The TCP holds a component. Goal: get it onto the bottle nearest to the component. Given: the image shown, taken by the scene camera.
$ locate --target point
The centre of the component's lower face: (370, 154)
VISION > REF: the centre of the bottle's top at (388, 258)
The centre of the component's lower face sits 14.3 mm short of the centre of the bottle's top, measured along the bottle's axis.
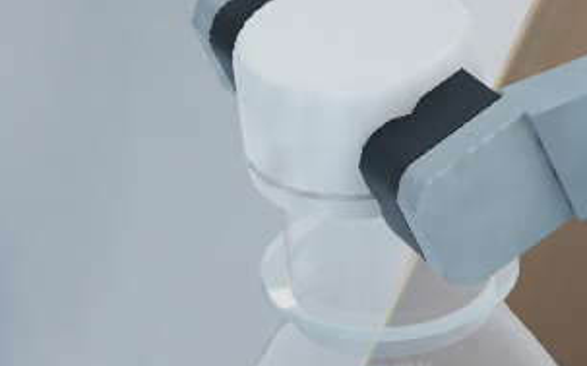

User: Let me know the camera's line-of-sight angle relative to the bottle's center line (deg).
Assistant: 58

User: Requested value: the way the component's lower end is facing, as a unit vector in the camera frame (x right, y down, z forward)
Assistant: [0.12, 0.84, 0.53]

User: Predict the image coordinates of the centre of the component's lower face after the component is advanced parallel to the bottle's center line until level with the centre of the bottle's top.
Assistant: (378, 250)

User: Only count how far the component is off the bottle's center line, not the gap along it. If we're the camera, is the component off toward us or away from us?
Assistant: away from us

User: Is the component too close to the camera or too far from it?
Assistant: Too far

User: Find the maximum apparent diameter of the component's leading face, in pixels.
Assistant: 246

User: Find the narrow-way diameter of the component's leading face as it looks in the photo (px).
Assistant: 127

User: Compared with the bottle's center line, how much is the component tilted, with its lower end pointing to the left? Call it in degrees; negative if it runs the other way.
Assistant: -3

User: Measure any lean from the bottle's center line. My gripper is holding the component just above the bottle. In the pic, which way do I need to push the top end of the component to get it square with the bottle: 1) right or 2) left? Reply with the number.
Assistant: 1

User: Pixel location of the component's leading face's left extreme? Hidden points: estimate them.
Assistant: (248, 170)

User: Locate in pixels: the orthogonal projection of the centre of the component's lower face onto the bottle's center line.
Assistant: (381, 161)

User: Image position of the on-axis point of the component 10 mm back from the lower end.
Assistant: (360, 86)
